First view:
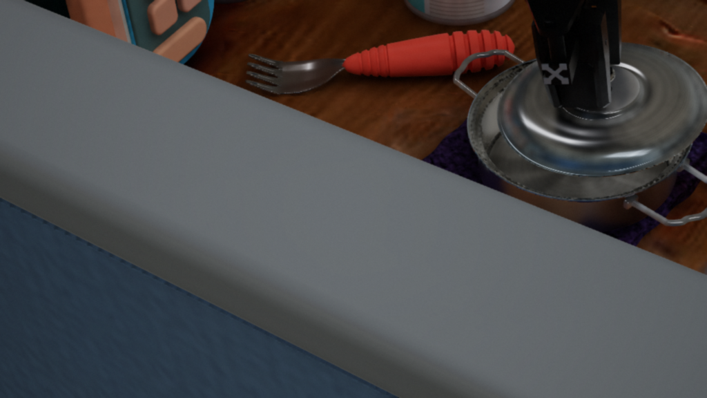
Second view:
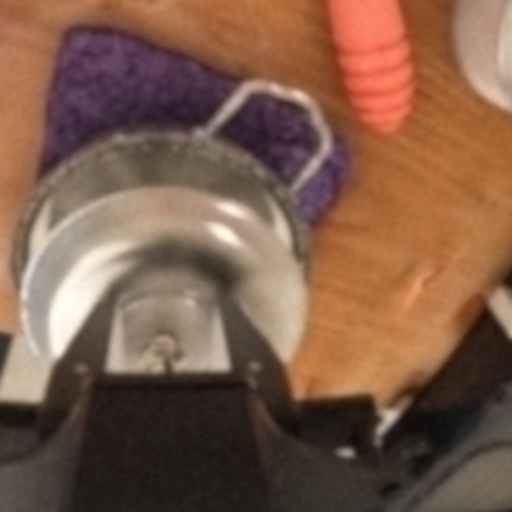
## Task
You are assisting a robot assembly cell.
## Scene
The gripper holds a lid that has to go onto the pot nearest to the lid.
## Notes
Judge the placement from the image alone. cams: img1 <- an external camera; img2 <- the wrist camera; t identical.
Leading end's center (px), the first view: (601, 107)
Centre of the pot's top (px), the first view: (579, 125)
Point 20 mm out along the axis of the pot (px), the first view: (581, 91)
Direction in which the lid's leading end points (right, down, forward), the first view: [0.18, 0.73, 0.67]
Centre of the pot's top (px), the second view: (159, 278)
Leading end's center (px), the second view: (163, 322)
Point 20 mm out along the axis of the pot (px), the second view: (159, 317)
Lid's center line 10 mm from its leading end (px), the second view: (163, 340)
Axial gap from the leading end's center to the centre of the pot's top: 11.4 mm
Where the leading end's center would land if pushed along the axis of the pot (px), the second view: (163, 300)
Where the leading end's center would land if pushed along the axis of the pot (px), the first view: (600, 126)

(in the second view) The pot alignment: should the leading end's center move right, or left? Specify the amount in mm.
1.2 mm left

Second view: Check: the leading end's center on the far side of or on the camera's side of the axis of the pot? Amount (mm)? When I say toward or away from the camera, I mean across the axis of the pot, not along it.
9.5 mm to the far side

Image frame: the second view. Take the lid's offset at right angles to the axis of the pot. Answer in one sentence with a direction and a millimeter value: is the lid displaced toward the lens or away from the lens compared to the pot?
It is displaced 9.5 mm away from the lens.

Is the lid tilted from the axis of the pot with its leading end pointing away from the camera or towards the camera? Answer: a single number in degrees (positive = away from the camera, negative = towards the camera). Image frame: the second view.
6
